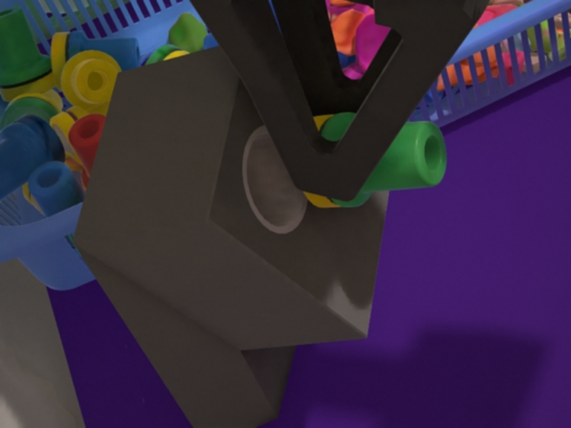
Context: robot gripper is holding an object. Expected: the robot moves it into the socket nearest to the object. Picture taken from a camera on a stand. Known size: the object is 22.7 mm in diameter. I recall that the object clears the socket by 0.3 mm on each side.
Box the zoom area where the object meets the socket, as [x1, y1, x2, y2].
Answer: [160, 0, 440, 280]
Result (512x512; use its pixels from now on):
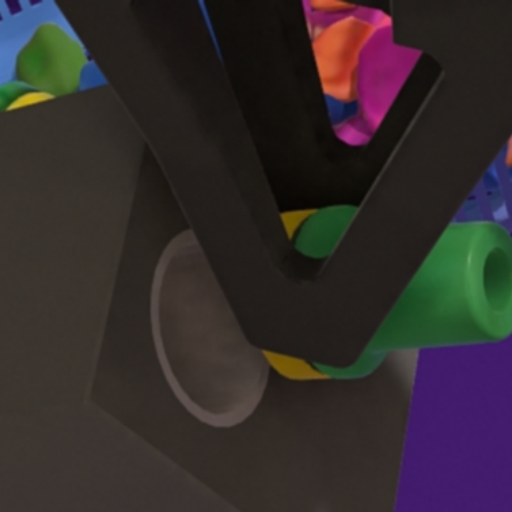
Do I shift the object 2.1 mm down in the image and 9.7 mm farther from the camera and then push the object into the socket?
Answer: Not yet. That move goes the wrong way. Tilt the object's rear end 6° up in the image, pivoting on its leading end. Shift the object 2.1 mm down in the image and 9.7 mm closer to the camera. Then slide it straight in.
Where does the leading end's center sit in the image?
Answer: (291, 296)
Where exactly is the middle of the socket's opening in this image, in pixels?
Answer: (212, 327)
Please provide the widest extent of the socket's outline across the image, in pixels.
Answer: 176
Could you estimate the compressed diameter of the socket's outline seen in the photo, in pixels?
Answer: 102
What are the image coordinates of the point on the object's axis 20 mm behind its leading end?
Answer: (421, 286)
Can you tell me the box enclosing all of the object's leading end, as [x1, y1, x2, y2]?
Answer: [245, 212, 334, 379]
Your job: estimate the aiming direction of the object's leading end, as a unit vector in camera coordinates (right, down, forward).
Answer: [-0.83, 0.04, 0.56]
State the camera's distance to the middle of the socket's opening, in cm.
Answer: 31.9 cm
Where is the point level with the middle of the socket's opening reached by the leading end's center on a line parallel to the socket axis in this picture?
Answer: (250, 303)
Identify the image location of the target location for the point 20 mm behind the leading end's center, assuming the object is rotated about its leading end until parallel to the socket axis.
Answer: (418, 271)
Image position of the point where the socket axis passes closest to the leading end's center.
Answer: (254, 319)
